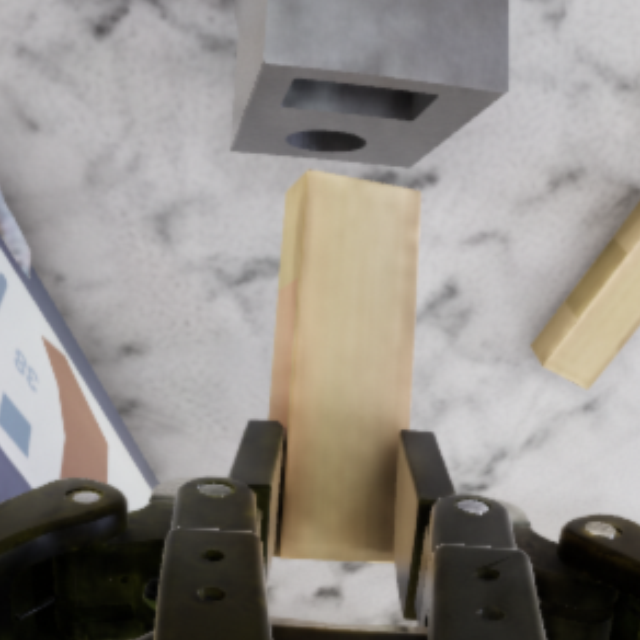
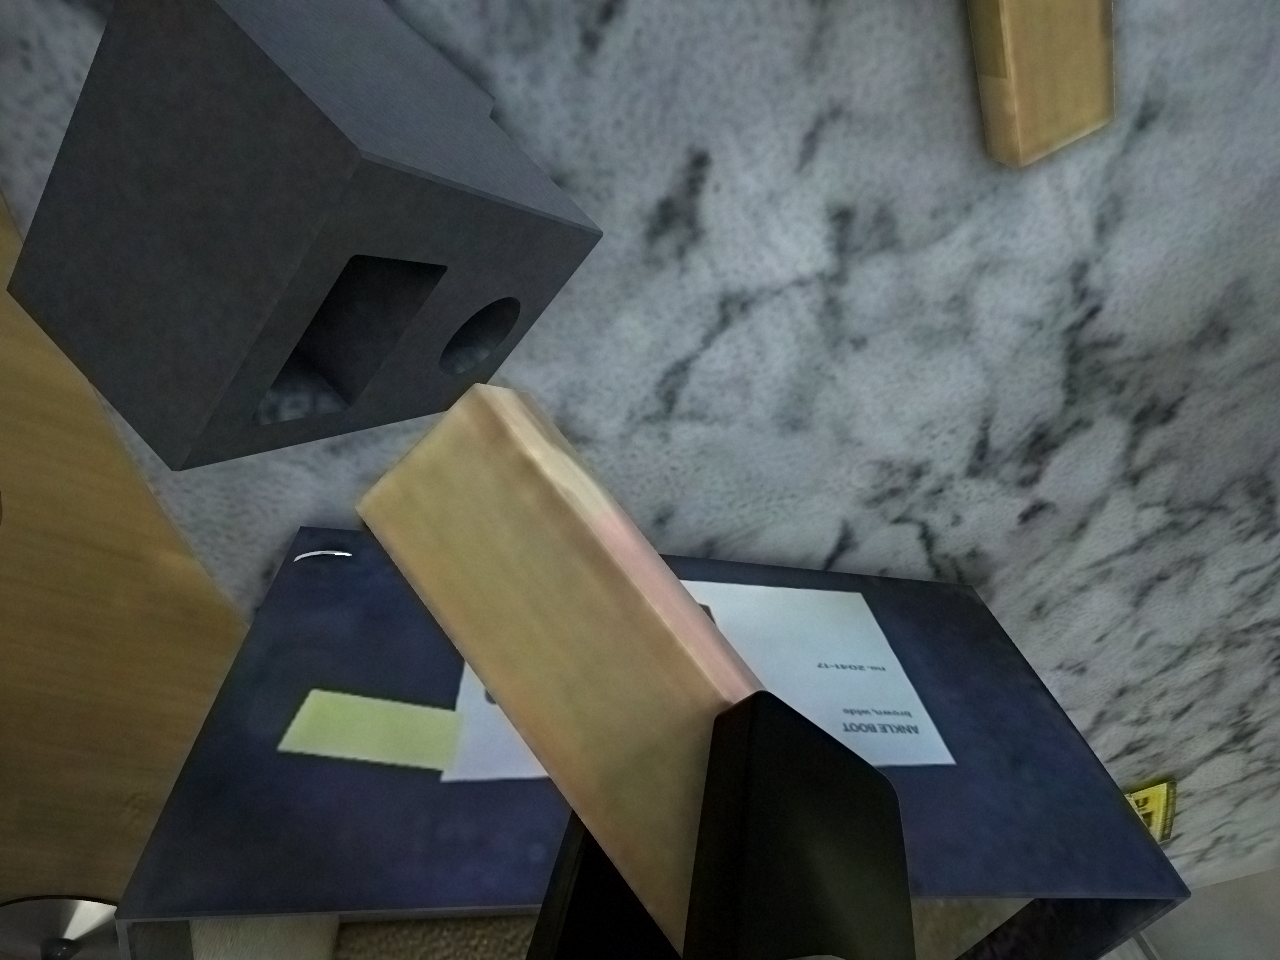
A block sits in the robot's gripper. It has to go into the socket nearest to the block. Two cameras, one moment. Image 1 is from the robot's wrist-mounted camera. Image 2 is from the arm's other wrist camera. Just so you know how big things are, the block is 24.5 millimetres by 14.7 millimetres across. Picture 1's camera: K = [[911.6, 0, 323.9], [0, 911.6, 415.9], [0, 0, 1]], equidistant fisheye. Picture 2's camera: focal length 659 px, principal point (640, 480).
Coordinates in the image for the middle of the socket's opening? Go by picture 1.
(357, 100)
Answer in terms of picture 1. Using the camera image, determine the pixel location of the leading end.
(353, 190)
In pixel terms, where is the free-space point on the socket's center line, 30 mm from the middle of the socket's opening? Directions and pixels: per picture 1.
(351, 240)
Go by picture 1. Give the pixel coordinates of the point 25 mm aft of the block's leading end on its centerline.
(345, 308)
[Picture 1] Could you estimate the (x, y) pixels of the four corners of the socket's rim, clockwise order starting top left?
(294, 77), (440, 95), (412, 121), (280, 107)
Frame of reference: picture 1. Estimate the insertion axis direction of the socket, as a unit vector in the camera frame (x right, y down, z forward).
[0.05, -1.00, -0.03]
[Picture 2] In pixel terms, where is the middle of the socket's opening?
(351, 343)
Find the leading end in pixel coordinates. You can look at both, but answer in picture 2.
(443, 445)
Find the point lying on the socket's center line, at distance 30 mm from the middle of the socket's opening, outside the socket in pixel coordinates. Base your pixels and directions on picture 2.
(498, 498)
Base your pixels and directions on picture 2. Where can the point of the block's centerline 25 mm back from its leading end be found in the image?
(553, 589)
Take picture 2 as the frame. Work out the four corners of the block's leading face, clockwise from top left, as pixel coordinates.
(474, 380), (528, 390), (418, 498), (350, 506)
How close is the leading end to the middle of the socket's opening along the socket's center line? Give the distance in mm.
20 mm
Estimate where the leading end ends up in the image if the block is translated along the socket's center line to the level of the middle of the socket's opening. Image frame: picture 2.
(347, 345)
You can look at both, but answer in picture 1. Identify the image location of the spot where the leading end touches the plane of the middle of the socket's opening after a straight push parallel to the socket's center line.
(357, 99)
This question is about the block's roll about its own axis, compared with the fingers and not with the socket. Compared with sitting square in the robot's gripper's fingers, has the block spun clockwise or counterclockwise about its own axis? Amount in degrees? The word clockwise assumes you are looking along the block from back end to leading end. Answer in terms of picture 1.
18.3 deg clockwise
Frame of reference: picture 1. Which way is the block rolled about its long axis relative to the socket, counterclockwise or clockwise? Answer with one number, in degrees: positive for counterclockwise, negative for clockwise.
-8.2
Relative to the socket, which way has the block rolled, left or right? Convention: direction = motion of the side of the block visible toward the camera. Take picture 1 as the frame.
Right
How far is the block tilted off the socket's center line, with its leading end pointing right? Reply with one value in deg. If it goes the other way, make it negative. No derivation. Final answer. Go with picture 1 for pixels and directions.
0.9
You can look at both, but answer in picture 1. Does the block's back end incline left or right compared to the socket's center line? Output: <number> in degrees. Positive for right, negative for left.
-0.9
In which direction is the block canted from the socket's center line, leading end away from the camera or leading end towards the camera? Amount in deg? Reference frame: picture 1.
7.3 deg away
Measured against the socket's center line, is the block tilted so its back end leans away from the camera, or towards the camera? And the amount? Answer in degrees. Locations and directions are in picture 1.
7.3 deg towards
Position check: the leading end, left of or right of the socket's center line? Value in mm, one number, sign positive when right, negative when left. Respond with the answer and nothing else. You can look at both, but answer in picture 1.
0
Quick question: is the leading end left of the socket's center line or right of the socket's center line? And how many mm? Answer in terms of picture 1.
0 mm
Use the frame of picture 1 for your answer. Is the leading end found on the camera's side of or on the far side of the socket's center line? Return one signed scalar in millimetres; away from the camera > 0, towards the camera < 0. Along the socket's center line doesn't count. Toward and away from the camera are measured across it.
-1
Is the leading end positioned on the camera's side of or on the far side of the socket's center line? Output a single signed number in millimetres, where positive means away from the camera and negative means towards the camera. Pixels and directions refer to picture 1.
-1
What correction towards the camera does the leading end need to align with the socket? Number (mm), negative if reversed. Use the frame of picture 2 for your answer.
0
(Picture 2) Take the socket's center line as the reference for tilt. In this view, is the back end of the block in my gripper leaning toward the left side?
Yes
